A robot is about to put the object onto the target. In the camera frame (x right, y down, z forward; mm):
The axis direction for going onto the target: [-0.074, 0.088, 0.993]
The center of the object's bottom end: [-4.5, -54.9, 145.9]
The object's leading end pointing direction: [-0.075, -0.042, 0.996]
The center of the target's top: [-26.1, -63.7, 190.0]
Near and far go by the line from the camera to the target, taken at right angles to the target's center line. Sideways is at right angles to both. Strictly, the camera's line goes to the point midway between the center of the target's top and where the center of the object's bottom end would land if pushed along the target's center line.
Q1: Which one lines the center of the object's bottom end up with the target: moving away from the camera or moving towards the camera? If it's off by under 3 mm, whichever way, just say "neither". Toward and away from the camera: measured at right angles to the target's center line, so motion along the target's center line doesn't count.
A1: away

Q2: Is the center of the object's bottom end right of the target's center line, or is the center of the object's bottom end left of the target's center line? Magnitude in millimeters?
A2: right, 17.7 mm

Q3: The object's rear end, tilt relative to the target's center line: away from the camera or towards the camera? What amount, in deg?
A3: towards, 7°
